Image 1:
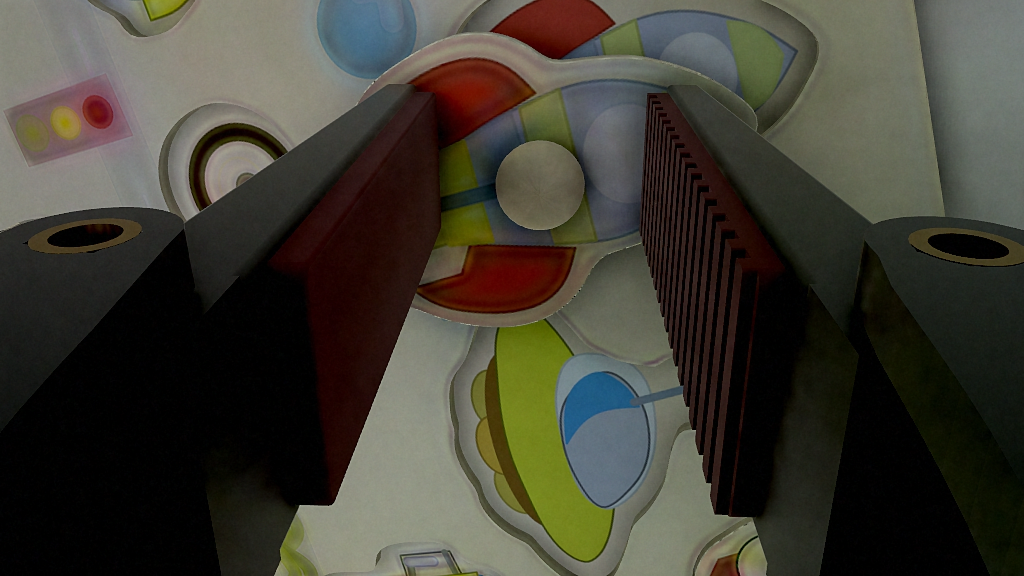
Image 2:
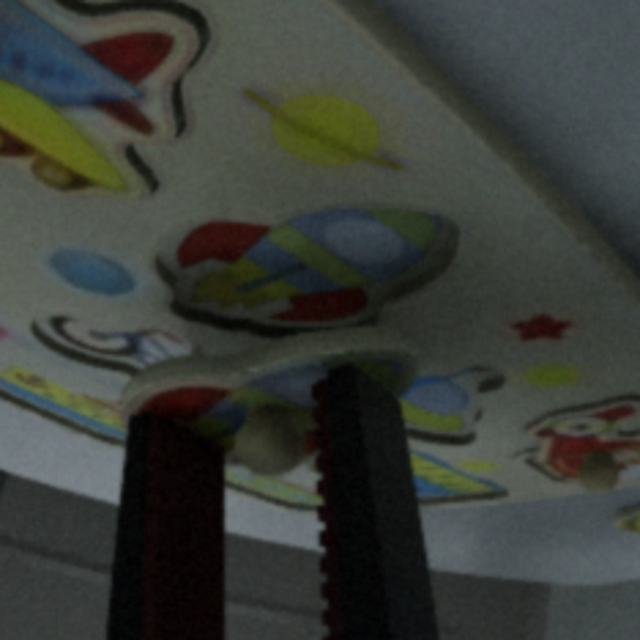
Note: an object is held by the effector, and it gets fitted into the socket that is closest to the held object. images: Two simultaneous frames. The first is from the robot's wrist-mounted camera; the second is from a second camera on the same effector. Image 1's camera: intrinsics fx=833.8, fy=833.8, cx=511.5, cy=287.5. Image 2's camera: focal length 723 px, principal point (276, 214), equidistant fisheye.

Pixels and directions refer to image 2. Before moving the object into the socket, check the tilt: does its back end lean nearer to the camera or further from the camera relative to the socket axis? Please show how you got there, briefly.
If it were straight, the object would be seen about 71° from end-on
It's seen about 65° from end-on
Its back end leans 71 - 65 = 6° nearer to the camera, so its leading end points further from the camera
Final answer: Nearer
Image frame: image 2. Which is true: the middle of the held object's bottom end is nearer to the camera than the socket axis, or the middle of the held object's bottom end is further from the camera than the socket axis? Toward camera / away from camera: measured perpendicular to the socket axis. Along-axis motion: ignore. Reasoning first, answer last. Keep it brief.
Leading end at (260, 397), socket at (294, 281)
Gap along the axis ≈ 20.0 mm
Pushed straight in, it lands at (277, 307)
Its miss has a component of 28.2 px further from the camera
Scale that way ≈ 2.3 px/mm
Offset = 28.2 / 2.3 = 12.3 mm
Final answer: Further
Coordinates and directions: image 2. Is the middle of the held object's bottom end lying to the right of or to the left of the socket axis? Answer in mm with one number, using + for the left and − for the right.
2.6
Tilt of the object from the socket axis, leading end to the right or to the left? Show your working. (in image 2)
Leading end at (260, 397)
10 mm back along its center line: (259, 445)
If it were straight, that would be at (251, 446)
The difference has a component of 8.4 px to the right
At about 5.31 px/mm, that's 8.4 / 5.31 = 1.6 mm
Its back end leans asin(1.6 / 10) = 9° that way, so its leading end points to the left
Final answer: Left
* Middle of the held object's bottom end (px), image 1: (522, 176)
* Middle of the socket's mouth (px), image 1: (598, 105)
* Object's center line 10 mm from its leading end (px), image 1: (519, 191)
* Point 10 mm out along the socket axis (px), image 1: (589, 114)
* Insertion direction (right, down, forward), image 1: [0.24, -0.34, 0.91]
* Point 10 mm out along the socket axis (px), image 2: (286, 328)
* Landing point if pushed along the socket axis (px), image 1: (547, 152)
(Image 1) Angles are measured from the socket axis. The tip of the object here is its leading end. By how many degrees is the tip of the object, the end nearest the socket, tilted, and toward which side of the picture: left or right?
11° to the left
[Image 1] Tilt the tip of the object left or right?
Right
